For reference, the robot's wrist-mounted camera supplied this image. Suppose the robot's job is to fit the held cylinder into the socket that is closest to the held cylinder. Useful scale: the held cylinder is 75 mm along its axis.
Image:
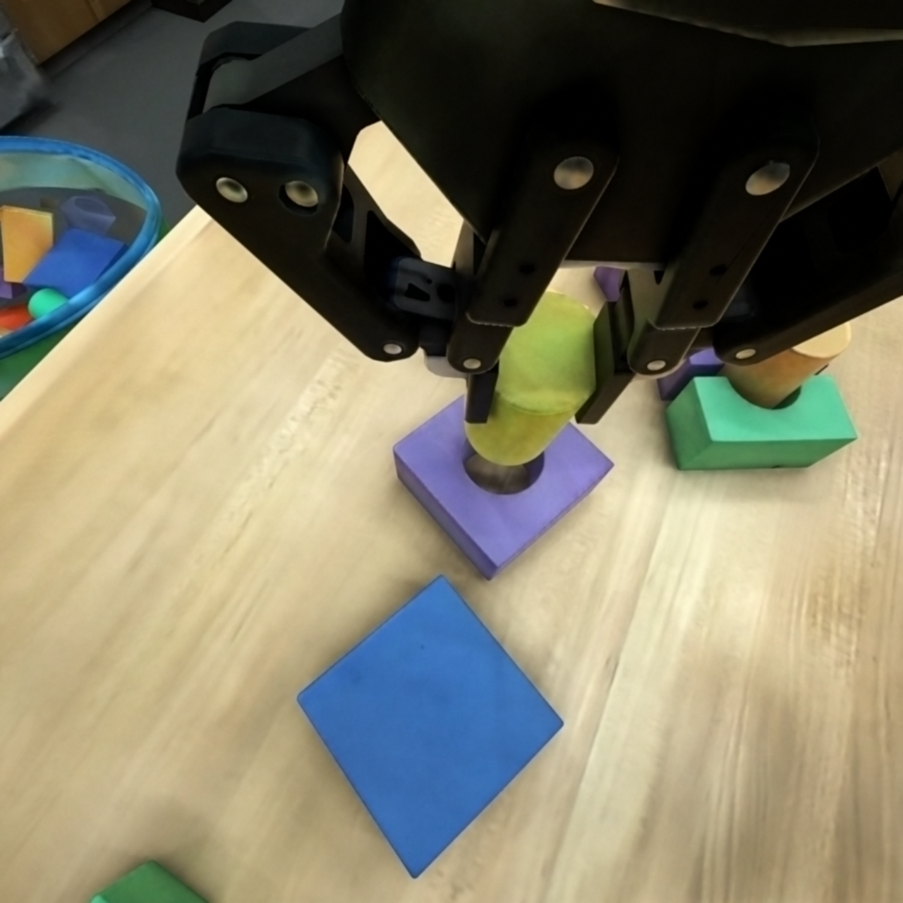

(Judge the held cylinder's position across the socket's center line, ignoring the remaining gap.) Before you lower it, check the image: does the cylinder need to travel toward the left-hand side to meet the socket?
No

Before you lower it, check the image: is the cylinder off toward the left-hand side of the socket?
Yes

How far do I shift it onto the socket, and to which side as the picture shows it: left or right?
2 mm to the right

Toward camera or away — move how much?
4 mm toward the camera.

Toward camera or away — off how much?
4 mm away from the camera.

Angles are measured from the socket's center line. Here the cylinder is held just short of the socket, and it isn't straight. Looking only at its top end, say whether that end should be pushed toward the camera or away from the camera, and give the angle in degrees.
Away from the camera, 11°

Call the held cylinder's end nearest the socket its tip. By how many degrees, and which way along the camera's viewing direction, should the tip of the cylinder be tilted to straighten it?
11° toward the camera
